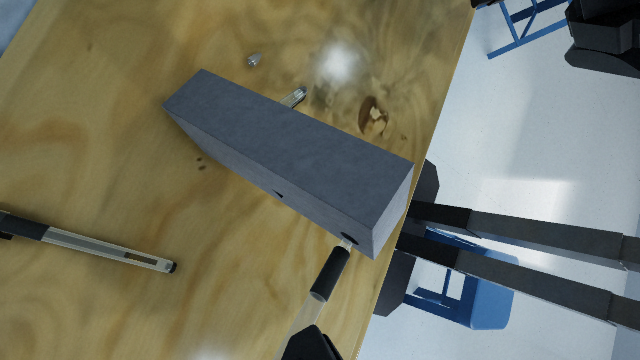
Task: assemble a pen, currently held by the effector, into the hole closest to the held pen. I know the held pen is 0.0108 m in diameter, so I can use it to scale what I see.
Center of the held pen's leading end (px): (347, 241)
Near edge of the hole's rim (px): (350, 236)
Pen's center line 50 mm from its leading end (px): (305, 320)
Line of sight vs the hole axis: 78.3°
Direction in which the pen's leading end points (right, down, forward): [0.48, -0.66, 0.59]
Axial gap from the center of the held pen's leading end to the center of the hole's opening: 1.3 mm
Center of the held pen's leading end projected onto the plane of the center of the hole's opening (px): (348, 240)
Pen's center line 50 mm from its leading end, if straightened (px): (297, 317)

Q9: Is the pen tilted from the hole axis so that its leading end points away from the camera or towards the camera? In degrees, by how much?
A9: Away, 17.6°

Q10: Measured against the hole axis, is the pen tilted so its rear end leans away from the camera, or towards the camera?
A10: Towards

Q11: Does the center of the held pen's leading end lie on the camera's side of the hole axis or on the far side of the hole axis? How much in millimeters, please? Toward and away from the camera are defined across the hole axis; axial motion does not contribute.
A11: Can't tell exactly from this view: probably between 4.0 mm to the camera's side and 8.0 mm to the far side. A closer look or another angle would help.

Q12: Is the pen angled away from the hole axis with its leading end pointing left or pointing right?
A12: Left

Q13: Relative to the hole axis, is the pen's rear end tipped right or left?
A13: Right
